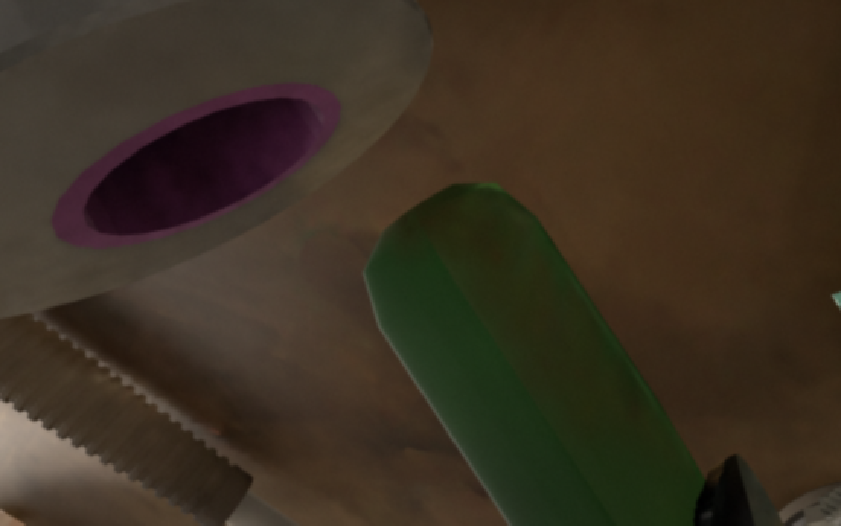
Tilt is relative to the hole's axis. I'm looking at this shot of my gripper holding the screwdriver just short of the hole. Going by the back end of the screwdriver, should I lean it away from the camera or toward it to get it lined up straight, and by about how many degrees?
Toward the camera, 4°
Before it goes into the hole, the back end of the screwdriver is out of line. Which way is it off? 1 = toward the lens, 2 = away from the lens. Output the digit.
2
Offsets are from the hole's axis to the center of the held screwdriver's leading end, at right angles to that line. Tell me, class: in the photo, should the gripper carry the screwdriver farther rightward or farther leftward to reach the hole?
It should carry it farther leftward.
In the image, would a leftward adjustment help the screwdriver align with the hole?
Yes
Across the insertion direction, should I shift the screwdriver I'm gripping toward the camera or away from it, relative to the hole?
I should shift it toward the camera.
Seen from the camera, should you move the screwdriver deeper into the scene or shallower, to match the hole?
Shallower
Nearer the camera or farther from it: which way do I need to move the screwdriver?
Nearer the camera.
